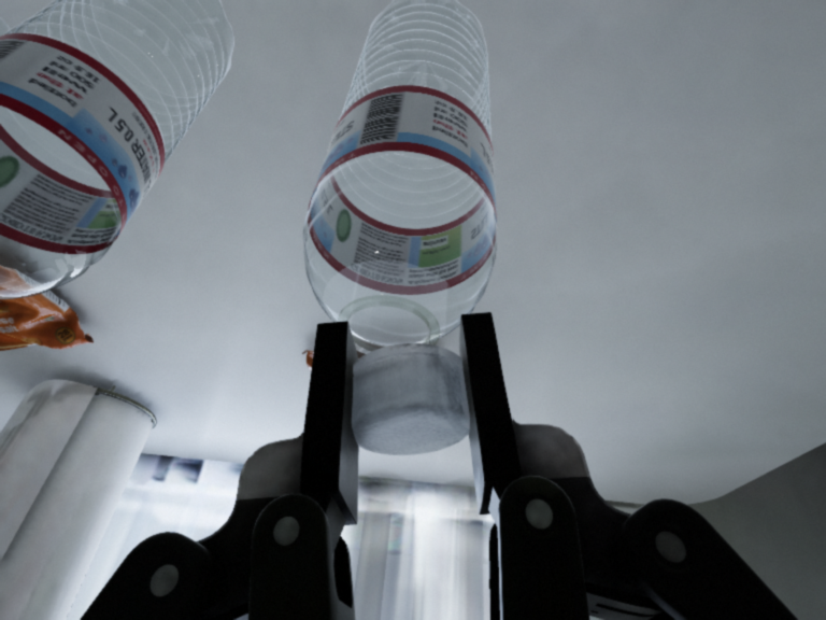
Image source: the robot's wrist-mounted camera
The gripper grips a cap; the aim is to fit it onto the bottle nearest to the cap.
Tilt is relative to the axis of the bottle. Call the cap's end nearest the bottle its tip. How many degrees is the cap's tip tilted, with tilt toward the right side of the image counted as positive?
-8°

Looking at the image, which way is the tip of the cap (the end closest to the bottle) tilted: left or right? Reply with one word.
left

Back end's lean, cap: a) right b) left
a

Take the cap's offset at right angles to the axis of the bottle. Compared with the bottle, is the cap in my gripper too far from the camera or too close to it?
It's too close to the camera.

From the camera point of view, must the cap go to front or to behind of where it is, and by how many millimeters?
To behind, 12.1 mm

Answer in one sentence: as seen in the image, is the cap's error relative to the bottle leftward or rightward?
Its error is rightward.
